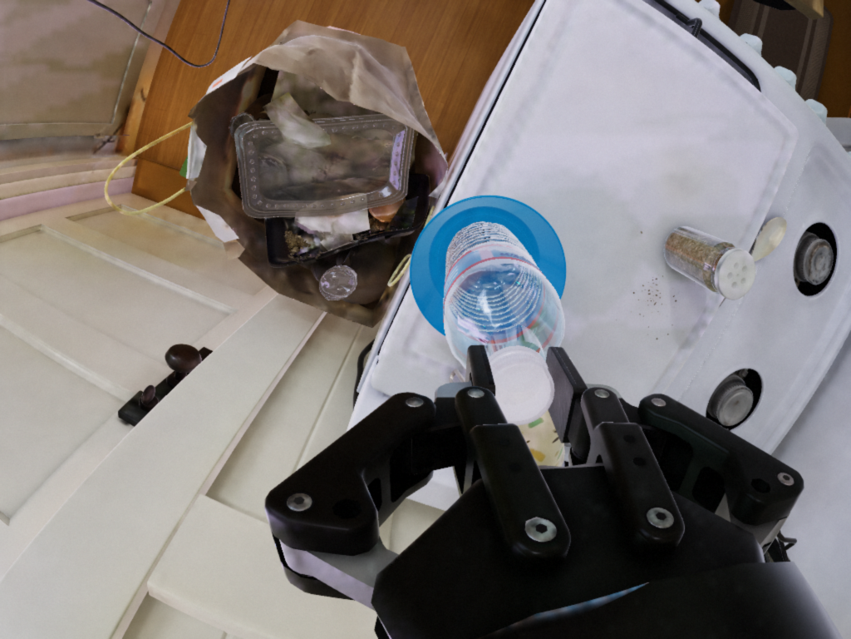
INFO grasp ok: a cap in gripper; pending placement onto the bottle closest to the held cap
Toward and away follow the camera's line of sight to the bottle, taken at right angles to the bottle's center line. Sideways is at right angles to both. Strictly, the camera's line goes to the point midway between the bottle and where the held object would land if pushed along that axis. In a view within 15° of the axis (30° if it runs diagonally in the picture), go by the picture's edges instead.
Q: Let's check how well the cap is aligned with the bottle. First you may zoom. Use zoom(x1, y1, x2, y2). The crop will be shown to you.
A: zoom(440, 310, 570, 440)
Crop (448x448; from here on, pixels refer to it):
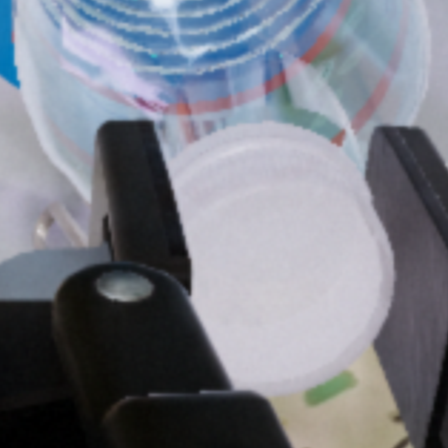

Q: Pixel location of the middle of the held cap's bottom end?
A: [256, 236]

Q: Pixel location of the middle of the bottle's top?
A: [271, 197]

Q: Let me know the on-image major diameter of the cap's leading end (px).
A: 243 px

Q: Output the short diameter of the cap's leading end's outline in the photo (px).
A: 216 px

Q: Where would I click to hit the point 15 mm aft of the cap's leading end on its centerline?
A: [277, 295]

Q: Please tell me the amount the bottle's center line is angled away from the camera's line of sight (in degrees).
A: 29 deg

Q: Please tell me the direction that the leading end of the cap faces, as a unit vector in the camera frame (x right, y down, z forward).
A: [0.04, -0.30, 0.95]

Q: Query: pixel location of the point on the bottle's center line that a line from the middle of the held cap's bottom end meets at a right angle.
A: [281, 225]

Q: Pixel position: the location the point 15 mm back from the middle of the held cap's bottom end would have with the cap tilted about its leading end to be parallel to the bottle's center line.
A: [275, 304]

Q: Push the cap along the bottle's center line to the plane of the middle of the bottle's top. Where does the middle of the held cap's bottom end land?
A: [247, 207]

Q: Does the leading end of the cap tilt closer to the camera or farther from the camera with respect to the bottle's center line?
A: farther

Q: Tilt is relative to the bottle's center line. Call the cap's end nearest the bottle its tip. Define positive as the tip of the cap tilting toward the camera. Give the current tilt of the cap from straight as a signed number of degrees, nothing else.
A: -4

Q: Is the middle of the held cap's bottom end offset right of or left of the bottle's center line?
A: left
